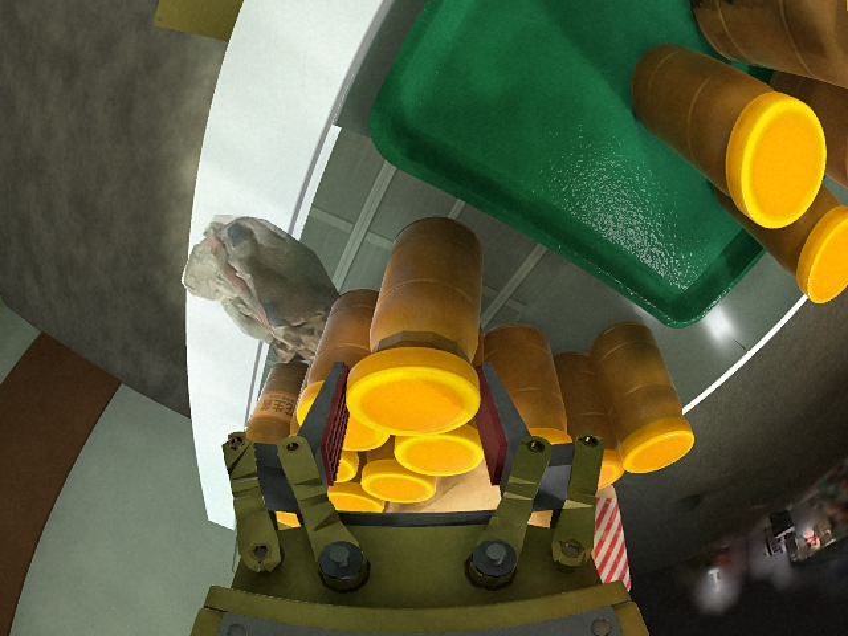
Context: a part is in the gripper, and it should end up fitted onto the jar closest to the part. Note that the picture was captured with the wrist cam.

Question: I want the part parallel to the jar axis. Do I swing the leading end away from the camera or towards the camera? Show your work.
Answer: If it were straight, the part would be seen about 51° from end-on
It's seen about 58° from end-on
Its tail end leans 58 - 51 = 7° away from the camera, so its leading end points towards the camera
=> Away

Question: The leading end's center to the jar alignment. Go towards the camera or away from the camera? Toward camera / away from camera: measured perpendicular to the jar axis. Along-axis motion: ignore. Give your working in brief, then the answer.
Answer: Leading end at (413, 388), jar at (418, 378)
Gap along the axis ≈ 15.9 mm
Pushed straight on, it lands at (415, 362)
Its miss has a component of 15.4 px towards the camera
Scale that way ≈ 1.36 px/mm
Offset = 15.4 / 1.36 = 11.3 mm
=> Away

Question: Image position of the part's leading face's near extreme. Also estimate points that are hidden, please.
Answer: (417, 347)

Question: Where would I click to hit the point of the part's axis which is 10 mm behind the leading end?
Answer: (413, 407)

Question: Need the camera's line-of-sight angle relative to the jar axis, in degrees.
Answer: 49

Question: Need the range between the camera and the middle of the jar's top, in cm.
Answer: 18.4 cm

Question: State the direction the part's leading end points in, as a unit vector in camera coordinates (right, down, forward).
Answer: [-0.02, -0.73, 0.69]
